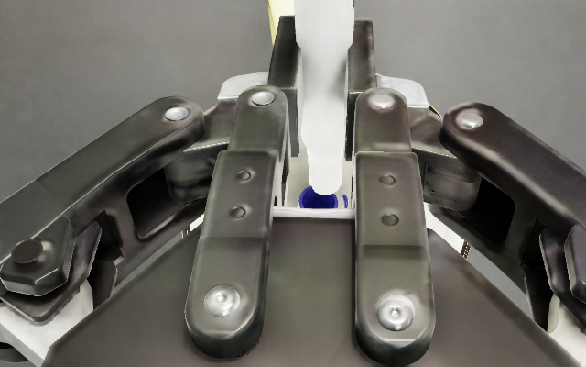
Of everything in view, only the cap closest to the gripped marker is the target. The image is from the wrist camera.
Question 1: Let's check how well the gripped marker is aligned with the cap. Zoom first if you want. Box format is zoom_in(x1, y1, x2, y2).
zoom_in(280, 90, 440, 250)
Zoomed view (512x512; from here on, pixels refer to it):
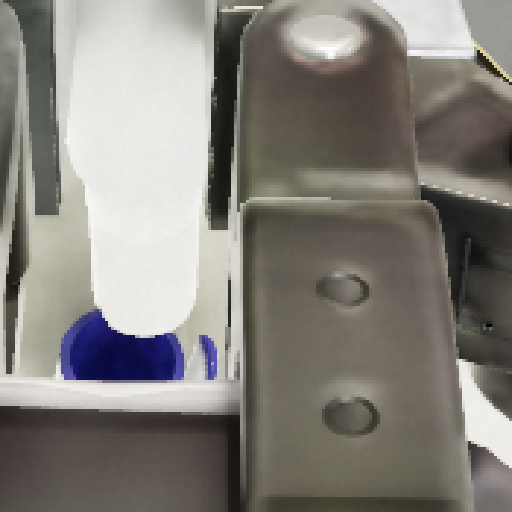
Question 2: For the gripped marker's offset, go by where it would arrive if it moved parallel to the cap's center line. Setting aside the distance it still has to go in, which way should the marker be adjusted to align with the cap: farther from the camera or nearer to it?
Farther
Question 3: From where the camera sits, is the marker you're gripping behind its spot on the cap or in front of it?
In front
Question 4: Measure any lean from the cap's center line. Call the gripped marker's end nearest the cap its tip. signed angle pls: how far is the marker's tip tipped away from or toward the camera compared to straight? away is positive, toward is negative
+3°
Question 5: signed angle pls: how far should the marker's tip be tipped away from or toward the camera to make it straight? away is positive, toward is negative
-3°
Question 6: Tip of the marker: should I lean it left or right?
Left.
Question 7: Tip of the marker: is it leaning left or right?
Right.
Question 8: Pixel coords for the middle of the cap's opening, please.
(122, 359)
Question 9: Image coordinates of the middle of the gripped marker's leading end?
(144, 291)
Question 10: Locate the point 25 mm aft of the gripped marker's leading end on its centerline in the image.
(143, 170)
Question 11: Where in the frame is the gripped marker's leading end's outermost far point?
(155, 248)
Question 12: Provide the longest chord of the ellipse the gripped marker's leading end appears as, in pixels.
103 px
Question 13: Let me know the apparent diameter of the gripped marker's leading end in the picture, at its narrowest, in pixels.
89 px
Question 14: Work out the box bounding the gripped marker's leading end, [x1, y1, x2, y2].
[93, 247, 195, 336]
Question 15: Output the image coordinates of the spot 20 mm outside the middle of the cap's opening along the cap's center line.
(144, 275)
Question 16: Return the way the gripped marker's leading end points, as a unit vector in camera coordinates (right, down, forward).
[0.05, 0.50, 0.87]
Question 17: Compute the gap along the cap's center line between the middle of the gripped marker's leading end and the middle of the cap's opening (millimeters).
19.7 mm
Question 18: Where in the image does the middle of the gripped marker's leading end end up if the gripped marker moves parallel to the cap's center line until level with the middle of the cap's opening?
(123, 372)
